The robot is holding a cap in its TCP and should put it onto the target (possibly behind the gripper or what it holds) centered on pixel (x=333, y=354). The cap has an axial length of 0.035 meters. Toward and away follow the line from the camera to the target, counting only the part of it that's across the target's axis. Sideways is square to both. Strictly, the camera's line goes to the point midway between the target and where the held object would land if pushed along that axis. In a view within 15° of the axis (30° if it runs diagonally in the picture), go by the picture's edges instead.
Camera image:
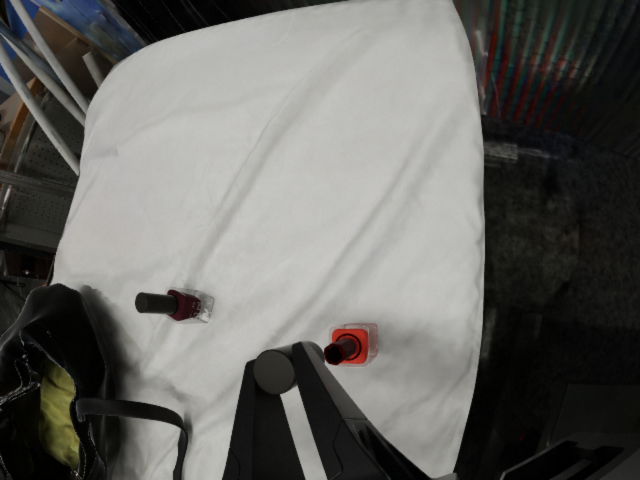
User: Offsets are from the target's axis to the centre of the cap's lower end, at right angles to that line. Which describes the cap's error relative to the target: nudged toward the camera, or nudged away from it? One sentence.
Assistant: It's nudged away from the camera.

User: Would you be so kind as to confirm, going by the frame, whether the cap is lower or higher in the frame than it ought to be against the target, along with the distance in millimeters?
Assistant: Higher, 4 mm
